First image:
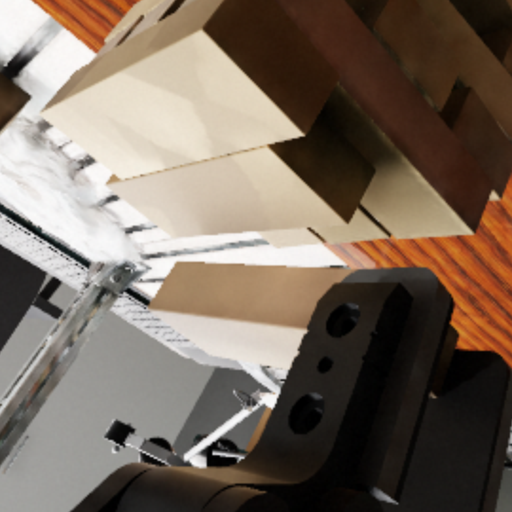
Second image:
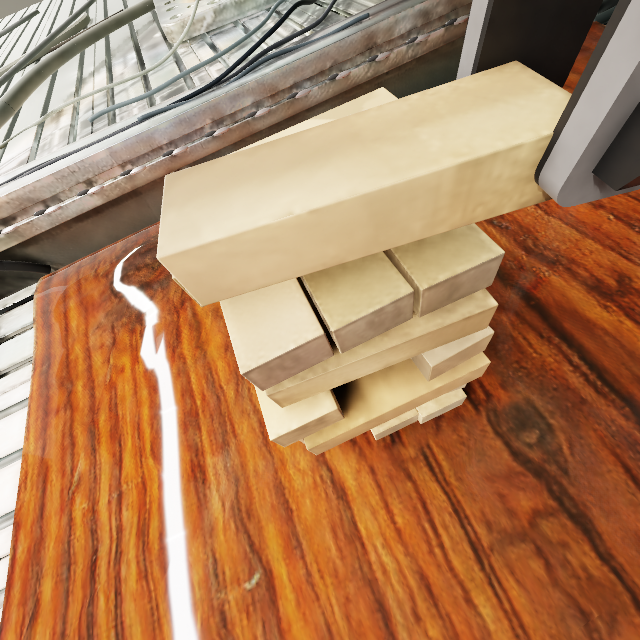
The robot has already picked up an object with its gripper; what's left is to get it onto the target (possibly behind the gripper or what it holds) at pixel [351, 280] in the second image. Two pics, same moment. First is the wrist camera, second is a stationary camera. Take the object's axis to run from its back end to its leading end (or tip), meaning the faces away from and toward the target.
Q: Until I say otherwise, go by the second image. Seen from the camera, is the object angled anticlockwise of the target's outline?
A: No
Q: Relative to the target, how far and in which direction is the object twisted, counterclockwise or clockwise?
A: It's twisted 5° clockwise.
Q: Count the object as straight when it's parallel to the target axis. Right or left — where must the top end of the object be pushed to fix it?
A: It must be pushed to the left.
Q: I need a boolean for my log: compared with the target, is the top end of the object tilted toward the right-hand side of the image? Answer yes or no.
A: yes
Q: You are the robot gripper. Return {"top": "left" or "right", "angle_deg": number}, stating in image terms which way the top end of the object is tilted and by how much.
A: {"top": "right", "angle_deg": 2}
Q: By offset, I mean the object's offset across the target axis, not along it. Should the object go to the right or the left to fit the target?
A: It should go to the left.
